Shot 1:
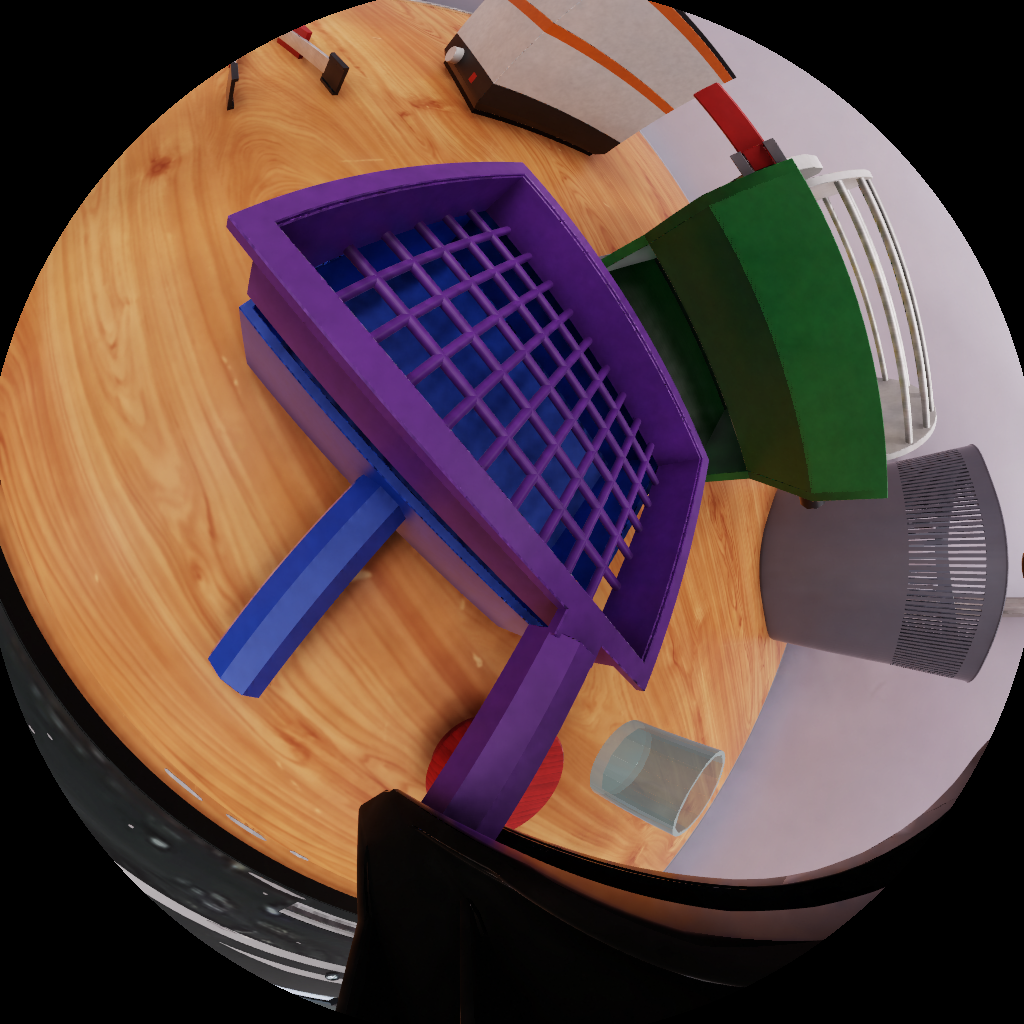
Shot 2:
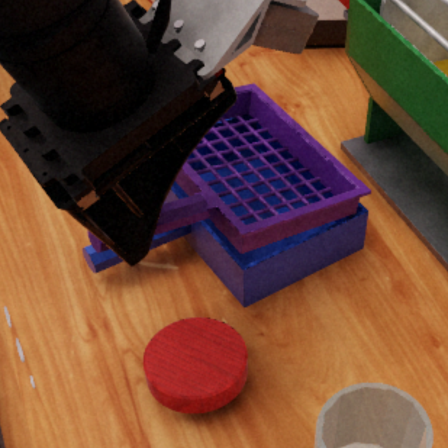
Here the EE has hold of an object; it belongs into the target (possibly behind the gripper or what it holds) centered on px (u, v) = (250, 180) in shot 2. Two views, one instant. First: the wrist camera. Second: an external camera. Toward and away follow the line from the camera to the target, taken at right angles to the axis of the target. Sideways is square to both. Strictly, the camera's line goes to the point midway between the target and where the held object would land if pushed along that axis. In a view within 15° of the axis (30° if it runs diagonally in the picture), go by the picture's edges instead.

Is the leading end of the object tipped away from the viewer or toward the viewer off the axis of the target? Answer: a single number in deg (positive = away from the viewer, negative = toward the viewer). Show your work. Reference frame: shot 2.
If it were straight, the object would be seen about 50° from end-on
It's seen about 53° from end-on
Its tail end leans 53 - 50 = 3° away from the viewer, so its leading end points toward the viewer
Answer: -3

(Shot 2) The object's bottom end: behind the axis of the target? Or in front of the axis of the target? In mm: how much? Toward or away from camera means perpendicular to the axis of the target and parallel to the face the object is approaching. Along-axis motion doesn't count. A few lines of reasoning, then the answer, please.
Shot 2: leading end at (245,175), target at (250,180)
Shot 1: leading end at (533,400), target at (520,390)
Let g be the gap along the axis, d the offset away from shot 2's camera, and s the offset to the right in shot 2
s ≈ -3.4 mm
In shot 2 it looks 3.1 mm out along the axis: 0.76 g + 0.65 d = 3.1
In shot 1 it looks 4.3 mm across the axis (down is positive): -0.95 d + 0.31 s = 4.3
Solving: g = 8.9 mm, d = -5.6 mm
Answer: In front, 5.6 mm

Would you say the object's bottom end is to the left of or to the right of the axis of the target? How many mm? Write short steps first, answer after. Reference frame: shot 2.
Leading end at (245,175), target at (250,180)
Gap along the axis ≈ 8.9 mm
Pushed straight in, it lands at (246,185)
Its miss has a component of 4.9 px to the left
Scale that way ≈ 1.43 px/mm
Offset = 4.9 / 1.43 = 3.4 mm
Answer: Left, 3.4 mm
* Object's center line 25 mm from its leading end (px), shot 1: (601,370)
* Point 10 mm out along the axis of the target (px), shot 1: (540,381)
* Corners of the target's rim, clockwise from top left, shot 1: (251,307), (486,200), (663,456), (557,640)
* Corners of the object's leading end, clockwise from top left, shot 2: (135,137), (249,112), (356,213), (241,254)
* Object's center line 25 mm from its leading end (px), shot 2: (249,145)
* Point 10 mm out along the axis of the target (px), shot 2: (250,169)
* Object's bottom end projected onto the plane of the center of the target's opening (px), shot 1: (515,407)
